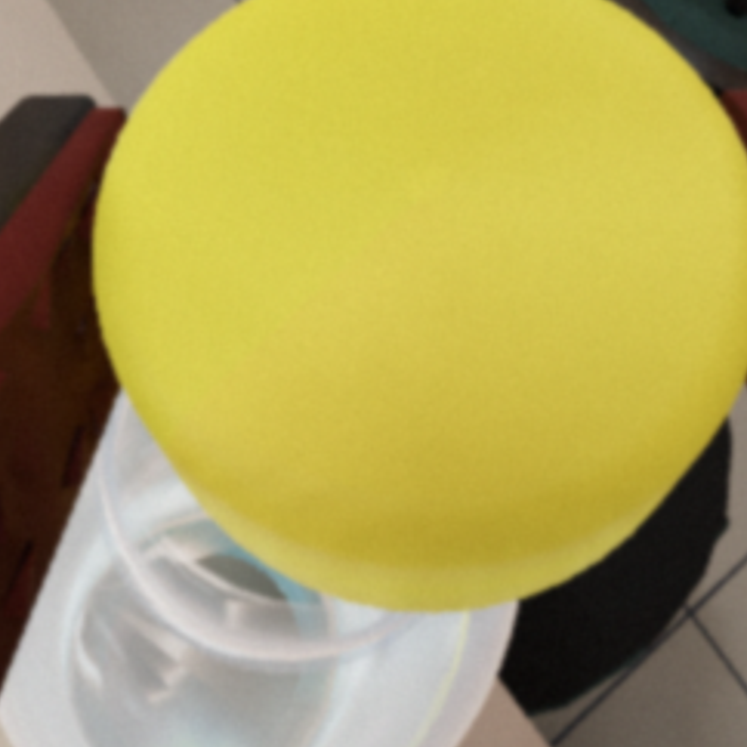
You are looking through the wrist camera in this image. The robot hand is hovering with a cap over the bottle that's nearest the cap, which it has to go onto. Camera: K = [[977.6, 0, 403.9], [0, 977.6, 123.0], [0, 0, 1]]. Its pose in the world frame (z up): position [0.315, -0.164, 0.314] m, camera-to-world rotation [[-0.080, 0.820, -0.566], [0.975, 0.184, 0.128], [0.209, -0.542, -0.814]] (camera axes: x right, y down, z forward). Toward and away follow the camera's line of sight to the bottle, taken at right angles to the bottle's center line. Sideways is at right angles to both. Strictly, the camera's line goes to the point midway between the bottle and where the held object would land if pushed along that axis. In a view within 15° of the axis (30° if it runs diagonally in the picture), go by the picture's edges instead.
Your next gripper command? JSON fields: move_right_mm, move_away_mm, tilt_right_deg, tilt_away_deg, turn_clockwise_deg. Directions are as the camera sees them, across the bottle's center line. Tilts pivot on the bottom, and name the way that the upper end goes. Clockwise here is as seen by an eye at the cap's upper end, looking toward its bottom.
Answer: {"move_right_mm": -4.0, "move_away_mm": -3.6, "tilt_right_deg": 11, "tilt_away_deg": 6, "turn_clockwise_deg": 0}
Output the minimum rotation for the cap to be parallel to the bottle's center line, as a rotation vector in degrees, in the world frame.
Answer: [-12, -2, 0]
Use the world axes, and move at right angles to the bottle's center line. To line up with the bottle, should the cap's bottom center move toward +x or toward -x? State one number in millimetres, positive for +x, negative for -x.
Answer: +2.0
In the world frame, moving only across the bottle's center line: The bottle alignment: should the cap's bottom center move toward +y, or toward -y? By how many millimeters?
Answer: -y, 5.0 mm
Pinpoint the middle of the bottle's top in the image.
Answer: (321, 394)
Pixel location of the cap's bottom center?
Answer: (425, 303)
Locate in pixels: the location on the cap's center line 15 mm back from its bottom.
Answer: (429, 205)
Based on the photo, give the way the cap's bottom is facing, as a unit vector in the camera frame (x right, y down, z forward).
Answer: [0.00, 0.54, 0.84]
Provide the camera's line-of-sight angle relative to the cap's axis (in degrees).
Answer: 22°
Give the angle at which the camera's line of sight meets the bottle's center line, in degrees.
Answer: 19°
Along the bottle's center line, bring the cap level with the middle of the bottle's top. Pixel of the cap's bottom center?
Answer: (381, 380)
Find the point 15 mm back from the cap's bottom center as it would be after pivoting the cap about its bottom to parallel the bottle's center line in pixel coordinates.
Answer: (482, 205)
